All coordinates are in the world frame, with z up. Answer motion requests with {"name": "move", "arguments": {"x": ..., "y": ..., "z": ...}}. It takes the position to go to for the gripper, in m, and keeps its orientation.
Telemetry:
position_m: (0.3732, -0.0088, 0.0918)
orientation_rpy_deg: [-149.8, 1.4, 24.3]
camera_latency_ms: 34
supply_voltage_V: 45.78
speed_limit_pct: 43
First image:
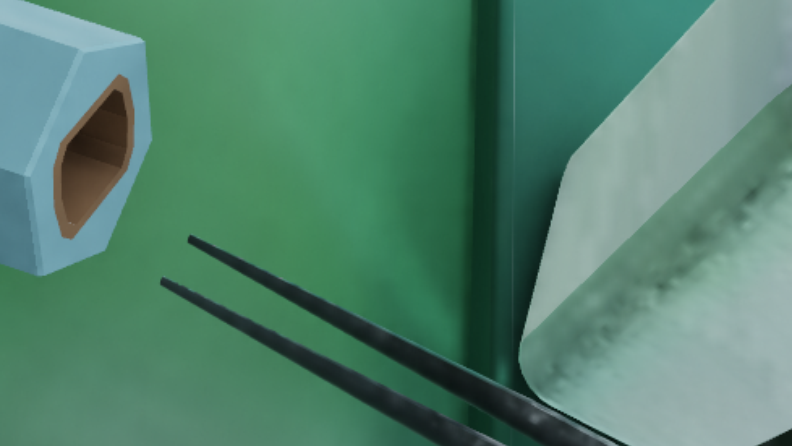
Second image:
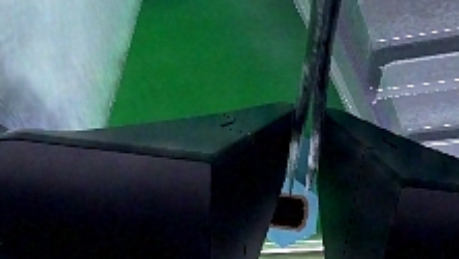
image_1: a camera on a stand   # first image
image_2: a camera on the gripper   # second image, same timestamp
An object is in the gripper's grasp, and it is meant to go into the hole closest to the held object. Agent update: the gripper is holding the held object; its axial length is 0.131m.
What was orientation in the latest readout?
[-149.8, 1.4, 24.3]

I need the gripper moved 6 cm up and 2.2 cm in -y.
{"name": "move", "arguments": {"x": 0.3732, "y": -0.0308, "z": 0.1518}}
